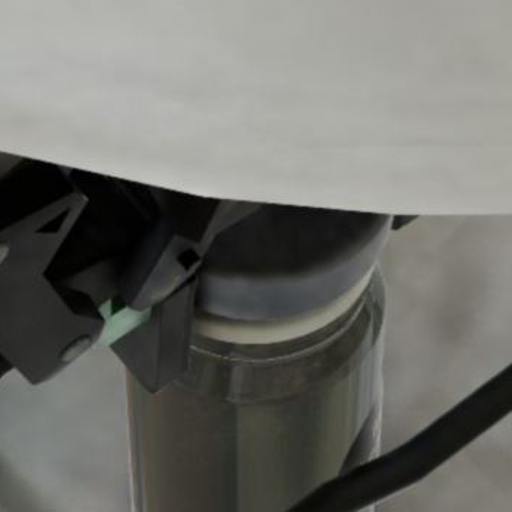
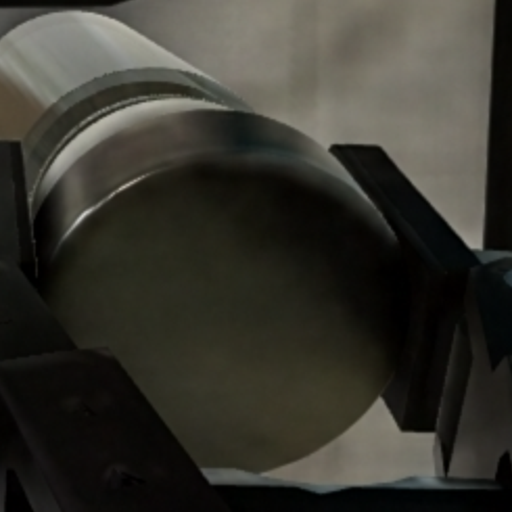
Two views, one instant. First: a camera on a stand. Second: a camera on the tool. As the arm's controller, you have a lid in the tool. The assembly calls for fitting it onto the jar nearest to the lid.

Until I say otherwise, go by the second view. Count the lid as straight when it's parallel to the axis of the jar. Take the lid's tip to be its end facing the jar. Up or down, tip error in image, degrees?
Up 10°

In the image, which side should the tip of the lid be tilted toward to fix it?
Left
